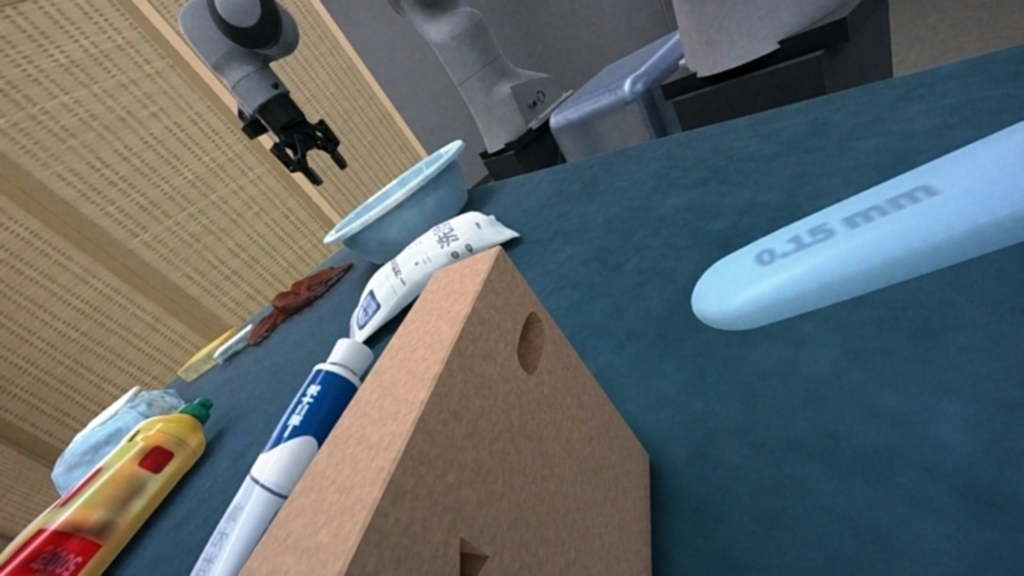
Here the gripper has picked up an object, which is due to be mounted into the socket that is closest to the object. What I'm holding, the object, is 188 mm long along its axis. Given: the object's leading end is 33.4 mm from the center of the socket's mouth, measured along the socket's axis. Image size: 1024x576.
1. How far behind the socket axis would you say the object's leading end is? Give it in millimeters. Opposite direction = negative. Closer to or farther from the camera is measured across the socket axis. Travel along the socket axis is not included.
0.0
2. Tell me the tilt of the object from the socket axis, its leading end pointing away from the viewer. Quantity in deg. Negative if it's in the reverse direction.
6
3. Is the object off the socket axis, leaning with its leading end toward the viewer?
no
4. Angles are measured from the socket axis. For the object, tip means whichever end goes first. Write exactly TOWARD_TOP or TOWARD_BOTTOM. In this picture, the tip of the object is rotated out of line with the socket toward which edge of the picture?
TOWARD_BOTTOM
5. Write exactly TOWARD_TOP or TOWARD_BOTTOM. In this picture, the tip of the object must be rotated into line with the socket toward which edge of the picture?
TOWARD_TOP
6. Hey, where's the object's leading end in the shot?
(692, 308)
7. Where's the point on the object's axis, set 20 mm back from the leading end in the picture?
(832, 257)
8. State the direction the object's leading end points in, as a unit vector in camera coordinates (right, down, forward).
[-0.71, 0.40, 0.58]
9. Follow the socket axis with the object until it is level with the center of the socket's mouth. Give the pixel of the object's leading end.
(532, 344)
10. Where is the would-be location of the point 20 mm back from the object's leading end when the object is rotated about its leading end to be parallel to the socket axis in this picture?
(838, 276)
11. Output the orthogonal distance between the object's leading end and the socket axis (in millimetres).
0.5
